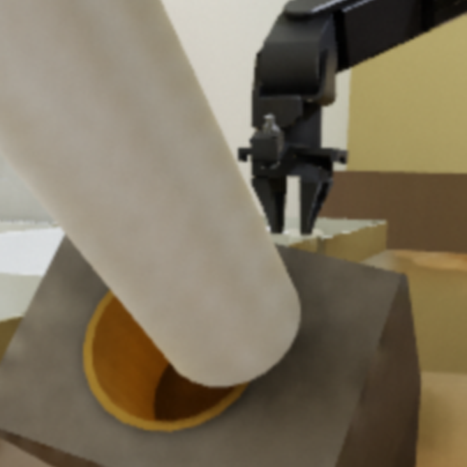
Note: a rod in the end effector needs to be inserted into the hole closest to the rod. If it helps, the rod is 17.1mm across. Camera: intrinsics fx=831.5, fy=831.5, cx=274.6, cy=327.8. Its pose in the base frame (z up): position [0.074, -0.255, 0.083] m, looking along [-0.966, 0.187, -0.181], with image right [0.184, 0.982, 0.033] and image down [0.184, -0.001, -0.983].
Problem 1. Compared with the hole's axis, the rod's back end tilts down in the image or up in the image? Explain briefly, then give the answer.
Leading end at (230, 321)
30 mm back along its center line: (125, 153)
If it were straight, that would be at (143, 181)
The difference has a component of 32.5 px up in the image
At about 9.65 px/mm, that's 32.5 / 9.65 = 3.4 mm
Its back end leans asin(3.4 / 30) = 7° that way, so its leading end points down in the image
=> Up
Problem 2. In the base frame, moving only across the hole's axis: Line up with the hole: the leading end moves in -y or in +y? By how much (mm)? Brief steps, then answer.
Move right ≈ -8.7 mm, along [0.34, 0.93, 0.15]
Move down in the image ≈ -0.5 mm, along [0.56, -0.08, -0.83]
y: -8.7 × 0.93 + -0.5 × -0.08 = -8.1 mm
=> -y, 8.1 mm
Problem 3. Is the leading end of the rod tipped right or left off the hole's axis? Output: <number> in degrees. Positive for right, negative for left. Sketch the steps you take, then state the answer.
Leading end at (230, 321)
30 mm back along its center line: (125, 153)
If it were straight, that would be at (143, 181)
The difference has a component of 21.3 px left
At about 10.95 px/mm, that's 21.3 / 10.95 = 1.9 mm
Its back end leans asin(1.9 / 30) = 4° that way, so its leading end points right
=> +4
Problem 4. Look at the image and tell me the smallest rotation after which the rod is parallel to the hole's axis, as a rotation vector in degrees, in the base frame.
[0, 6, 4]
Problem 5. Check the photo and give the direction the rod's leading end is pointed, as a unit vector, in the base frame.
[-0.67, 0.41, -0.62]
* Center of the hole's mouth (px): (172, 339)
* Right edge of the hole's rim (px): (257, 332)
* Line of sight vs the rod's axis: 36°
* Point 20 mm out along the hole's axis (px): (113, 266)
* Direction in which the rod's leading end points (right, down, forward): [0.26, 0.49, 0.83]
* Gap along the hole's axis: 4.9 mm
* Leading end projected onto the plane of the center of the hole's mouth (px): (240, 337)
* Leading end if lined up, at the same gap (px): (160, 323)
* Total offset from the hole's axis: 8.7 mm
